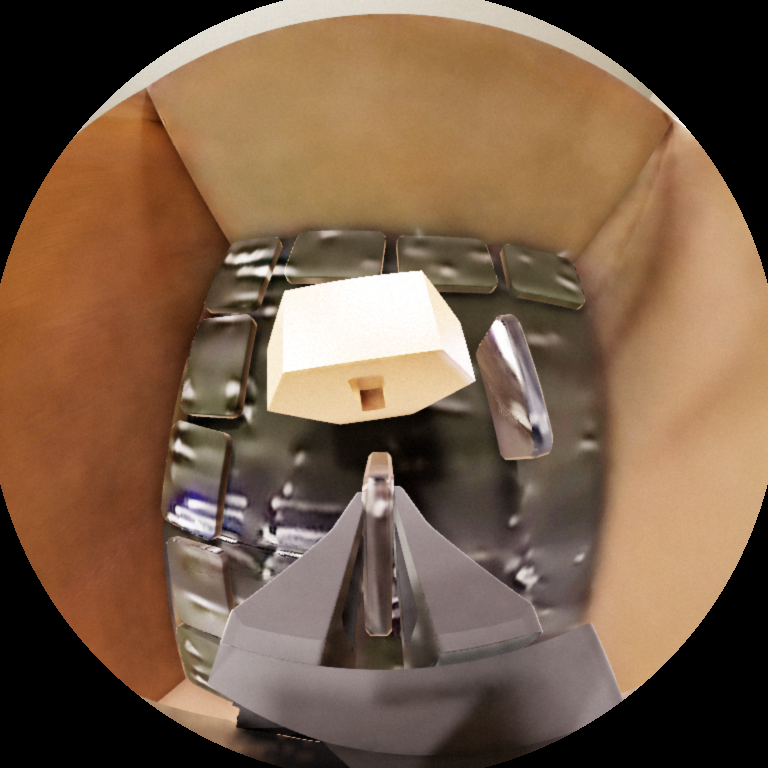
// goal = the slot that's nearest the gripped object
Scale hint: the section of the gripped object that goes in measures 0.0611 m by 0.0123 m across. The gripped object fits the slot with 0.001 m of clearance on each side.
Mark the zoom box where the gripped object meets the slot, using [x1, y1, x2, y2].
[200, 290, 570, 660]
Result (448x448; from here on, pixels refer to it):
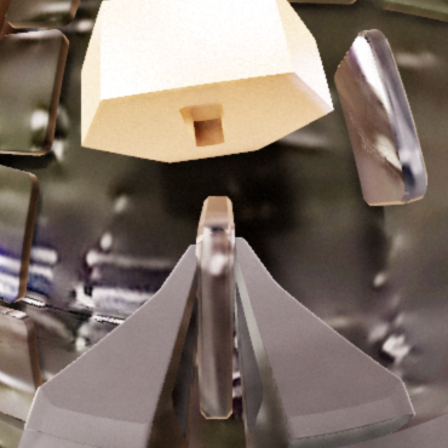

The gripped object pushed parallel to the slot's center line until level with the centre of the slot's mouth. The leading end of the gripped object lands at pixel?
x=206, y=130

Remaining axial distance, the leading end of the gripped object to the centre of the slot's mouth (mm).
30.5 mm

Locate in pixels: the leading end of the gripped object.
x=217, y=206

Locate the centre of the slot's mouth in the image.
x=206, y=129

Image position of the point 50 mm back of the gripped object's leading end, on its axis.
x=217, y=318

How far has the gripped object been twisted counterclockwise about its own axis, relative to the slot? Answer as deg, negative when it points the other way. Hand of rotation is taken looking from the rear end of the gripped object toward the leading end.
0

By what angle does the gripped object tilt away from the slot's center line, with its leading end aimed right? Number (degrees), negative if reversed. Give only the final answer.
+8

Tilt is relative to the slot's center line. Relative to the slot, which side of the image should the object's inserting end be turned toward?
Left

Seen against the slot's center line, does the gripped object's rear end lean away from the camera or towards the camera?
away
